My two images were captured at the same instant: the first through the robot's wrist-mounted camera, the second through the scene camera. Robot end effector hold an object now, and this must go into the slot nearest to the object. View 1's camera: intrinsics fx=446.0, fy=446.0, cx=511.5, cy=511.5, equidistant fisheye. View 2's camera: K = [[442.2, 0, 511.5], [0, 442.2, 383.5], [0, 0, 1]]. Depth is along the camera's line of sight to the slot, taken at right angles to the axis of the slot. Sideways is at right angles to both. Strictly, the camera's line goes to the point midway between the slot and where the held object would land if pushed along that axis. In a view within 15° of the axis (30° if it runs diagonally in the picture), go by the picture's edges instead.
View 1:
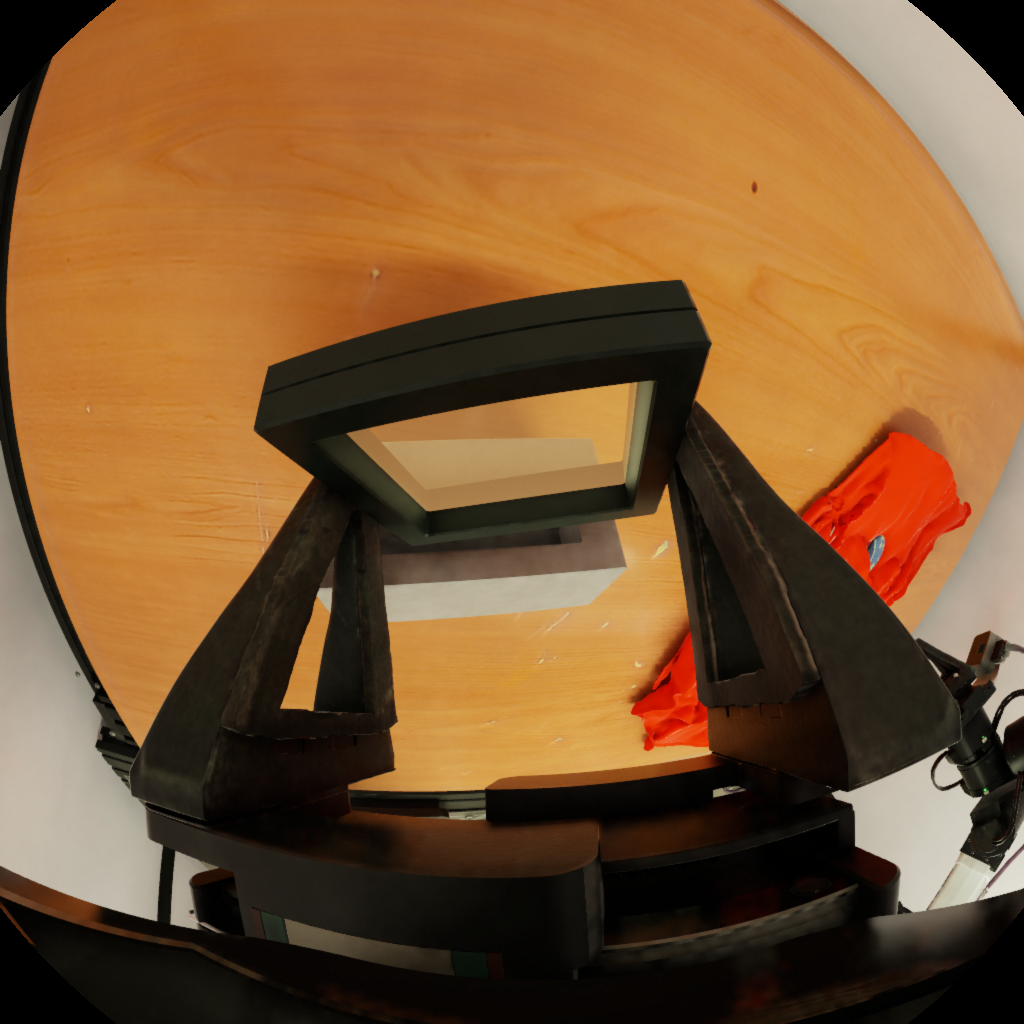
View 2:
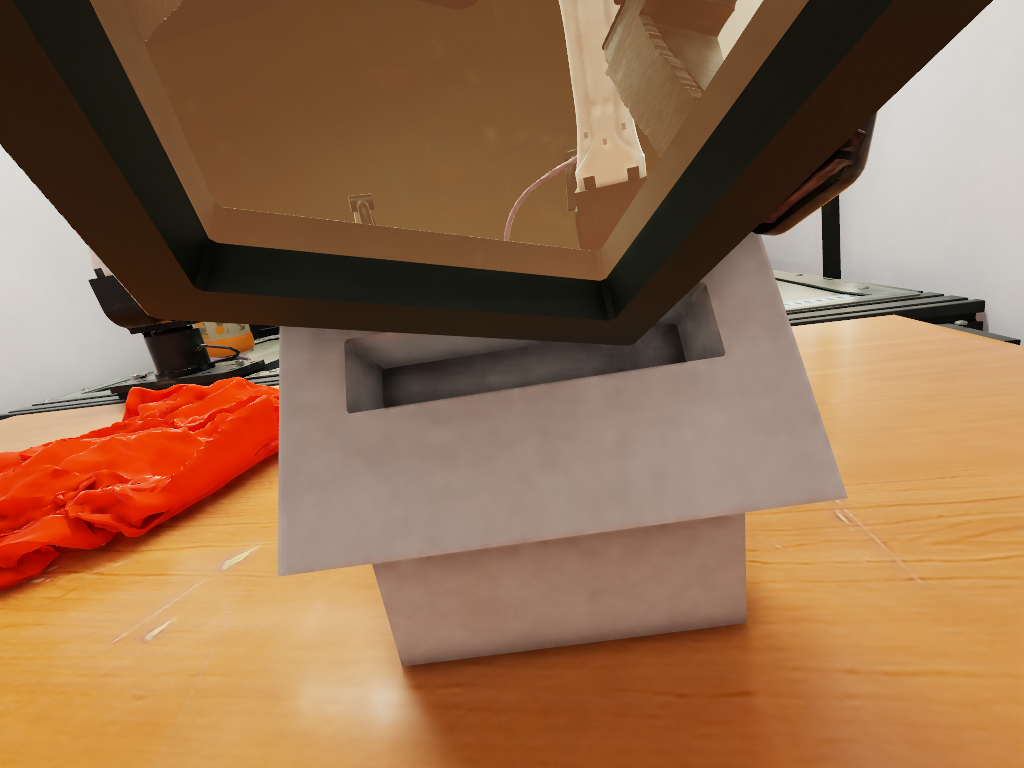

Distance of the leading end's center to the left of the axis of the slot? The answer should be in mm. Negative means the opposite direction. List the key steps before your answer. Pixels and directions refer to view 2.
Leading end at x=425, y=297, slot at x=527, y=347
Gap along the axis ≈ 18.1 mm
Pushed straight in, it lands at x=450, y=339
Its miss has a component of 68.5 px left
Scale that way ≈ 5.19 px/mm
Offset = 68.5 / 5.19 = 13.2 mm
Final answer: 13.2
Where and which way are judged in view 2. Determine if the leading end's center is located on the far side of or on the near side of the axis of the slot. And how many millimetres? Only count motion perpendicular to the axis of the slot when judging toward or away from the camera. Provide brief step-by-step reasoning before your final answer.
View 2: leading end at x=425, y=297, slot at x=527, y=347
View 1: leading end at x=528, y=508, slot at x=469, y=527
Let g be the gap along the axis, d the offset away from view 2's camera, and s the offset to the right in view 2
s ≈ -13.2 mm
In view 2 it looks 9.9 mm out along the axis: 0.34 g + 0.92 d + 0.21 s = 9.9
In view 1 it looks 8.0 mm out along the axis: 0.45 g - 0.79 d - 0.41 s = 8.0
Solving: g = 18.2 mm, d = 7.1 mm
Final answer: 7.1 mm to the far side
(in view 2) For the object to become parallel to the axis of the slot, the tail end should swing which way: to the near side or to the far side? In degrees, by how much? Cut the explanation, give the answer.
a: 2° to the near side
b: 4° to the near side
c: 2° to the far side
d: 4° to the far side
a
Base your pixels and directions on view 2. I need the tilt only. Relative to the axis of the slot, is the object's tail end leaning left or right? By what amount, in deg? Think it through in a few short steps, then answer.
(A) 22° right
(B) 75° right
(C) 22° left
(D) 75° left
Leading end at x=425, y=297
30 mm back along its center line: x=452, y=118
If it were straight, that would be at x=334, y=148
The difference has a component of 119.6 px right
At about 10.8 px/mm, that's 119.6 / 10.8 = 11.1 mm
Its tail end leans asin(11.1 / 30) = 22° that way, so its leading end points left
Final answer: A
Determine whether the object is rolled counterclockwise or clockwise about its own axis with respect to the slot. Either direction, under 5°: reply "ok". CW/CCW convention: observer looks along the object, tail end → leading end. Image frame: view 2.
ok
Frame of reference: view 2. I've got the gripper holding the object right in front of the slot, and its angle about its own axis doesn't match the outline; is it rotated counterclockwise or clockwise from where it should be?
It's rotated 4° clockwise from where it should be.
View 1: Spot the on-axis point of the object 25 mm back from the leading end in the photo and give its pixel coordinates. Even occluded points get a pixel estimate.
x=512, y=471
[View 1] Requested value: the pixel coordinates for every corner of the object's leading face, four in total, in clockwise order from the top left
x=410, y=503, x=647, y=469, x=656, y=514, x=411, y=546
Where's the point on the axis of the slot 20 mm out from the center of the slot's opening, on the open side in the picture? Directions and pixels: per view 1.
x=475, y=494
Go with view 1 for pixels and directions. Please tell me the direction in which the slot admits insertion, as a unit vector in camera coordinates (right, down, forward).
[-0.16, 0.48, 0.86]
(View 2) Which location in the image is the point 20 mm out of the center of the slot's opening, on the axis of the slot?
x=520, y=301
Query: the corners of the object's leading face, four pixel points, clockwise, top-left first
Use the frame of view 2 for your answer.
x=172, y=237, x=619, y=282, x=633, y=347, x=149, y=320
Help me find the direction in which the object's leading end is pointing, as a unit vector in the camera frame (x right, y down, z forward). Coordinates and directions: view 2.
[-0.26, 0.40, 0.88]
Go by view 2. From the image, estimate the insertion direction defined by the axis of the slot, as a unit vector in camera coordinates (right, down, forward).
[0.08, 0.26, 0.96]
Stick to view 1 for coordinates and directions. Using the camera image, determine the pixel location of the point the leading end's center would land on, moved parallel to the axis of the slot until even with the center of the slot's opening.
x=516, y=536
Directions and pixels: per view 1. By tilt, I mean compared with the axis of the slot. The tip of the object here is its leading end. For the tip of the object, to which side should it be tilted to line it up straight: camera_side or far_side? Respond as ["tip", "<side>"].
["tip", "camera_side"]
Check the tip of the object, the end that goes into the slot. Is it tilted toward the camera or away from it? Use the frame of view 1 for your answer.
Away from it
